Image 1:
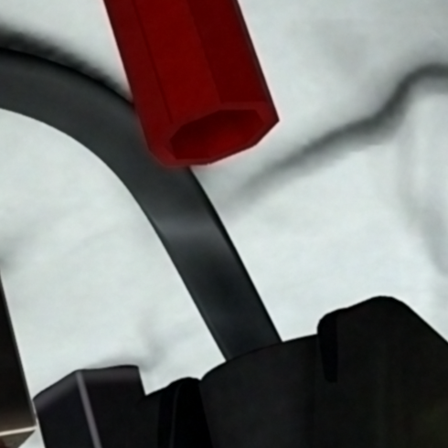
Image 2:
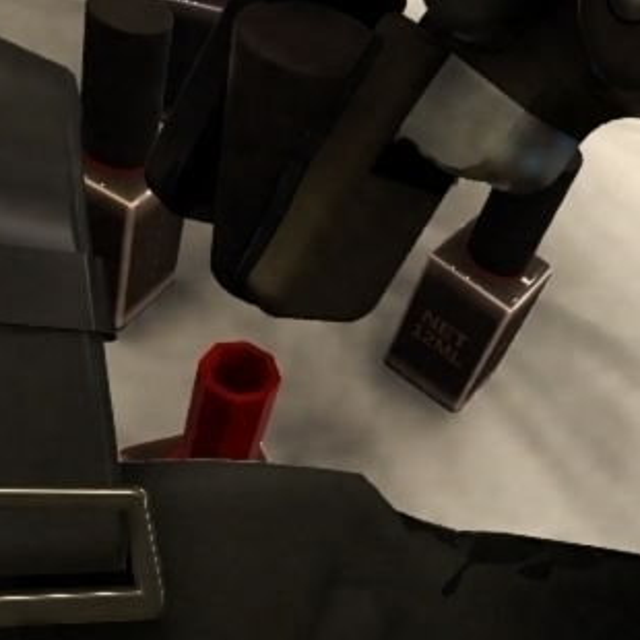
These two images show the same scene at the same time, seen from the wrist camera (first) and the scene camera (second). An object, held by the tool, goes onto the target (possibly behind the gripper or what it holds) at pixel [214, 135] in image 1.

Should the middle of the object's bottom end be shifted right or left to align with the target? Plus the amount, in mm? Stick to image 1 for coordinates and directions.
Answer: 0 mm
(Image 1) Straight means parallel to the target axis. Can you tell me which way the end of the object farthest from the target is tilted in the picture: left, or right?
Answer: Left
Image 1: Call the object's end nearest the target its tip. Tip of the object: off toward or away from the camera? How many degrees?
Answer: Toward, 4°
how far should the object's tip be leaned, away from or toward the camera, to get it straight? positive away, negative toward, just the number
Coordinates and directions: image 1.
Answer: +4°
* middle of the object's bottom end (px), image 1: (292, 358)
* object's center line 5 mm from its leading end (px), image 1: (307, 415)
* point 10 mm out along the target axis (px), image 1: (246, 231)
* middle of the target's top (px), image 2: (240, 370)
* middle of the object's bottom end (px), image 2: (272, 269)
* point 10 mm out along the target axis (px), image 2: (251, 328)
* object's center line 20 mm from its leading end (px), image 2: (292, 147)
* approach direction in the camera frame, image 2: [-0.35, 0.62, 0.71]
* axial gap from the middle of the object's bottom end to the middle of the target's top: 23 mm
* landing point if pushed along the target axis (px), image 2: (244, 372)
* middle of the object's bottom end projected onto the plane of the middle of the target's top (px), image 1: (217, 131)
